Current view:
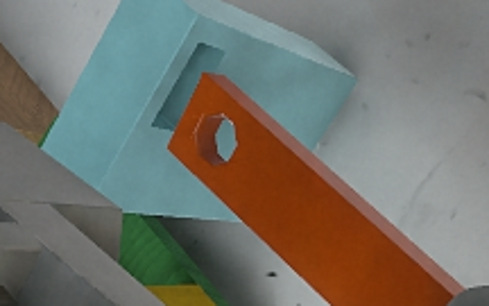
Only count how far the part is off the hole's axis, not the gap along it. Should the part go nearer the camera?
No

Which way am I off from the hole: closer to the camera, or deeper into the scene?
Closer to the camera.

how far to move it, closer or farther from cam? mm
farther, 5.5 mm

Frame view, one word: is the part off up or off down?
down

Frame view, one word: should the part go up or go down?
up

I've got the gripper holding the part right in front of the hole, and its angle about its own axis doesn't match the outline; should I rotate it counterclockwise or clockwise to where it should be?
Rotate it 6.5° clockwise.

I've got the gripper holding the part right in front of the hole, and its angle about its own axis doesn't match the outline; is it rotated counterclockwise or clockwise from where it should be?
It's rotated 6.5° counterclockwise from where it should be.
